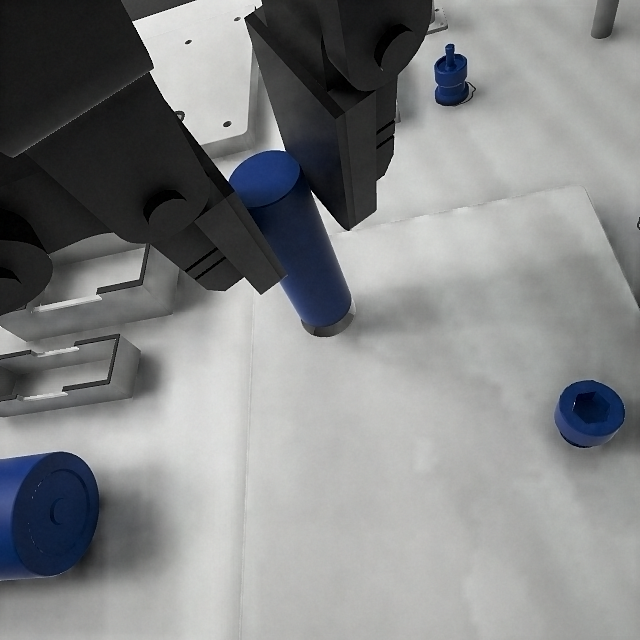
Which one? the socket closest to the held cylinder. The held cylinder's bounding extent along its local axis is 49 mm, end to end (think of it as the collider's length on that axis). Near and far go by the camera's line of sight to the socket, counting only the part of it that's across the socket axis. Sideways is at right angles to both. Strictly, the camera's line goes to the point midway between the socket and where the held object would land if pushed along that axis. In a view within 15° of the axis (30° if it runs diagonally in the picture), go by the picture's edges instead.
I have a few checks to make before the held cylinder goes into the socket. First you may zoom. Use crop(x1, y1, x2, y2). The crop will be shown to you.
crop(180, 140, 440, 400)
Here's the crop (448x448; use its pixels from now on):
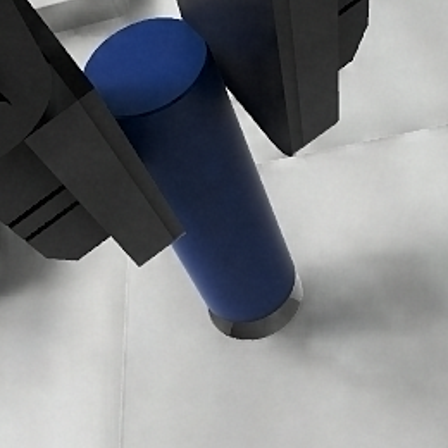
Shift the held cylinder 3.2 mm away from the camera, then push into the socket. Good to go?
Yes. It's already straight, so go ahead.
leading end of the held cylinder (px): (248, 281)
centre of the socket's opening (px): (254, 297)
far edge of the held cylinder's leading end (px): (231, 247)
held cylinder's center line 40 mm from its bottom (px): (168, 117)
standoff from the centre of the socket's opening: 9.5 mm
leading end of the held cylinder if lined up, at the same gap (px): (240, 268)
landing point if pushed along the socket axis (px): (262, 310)
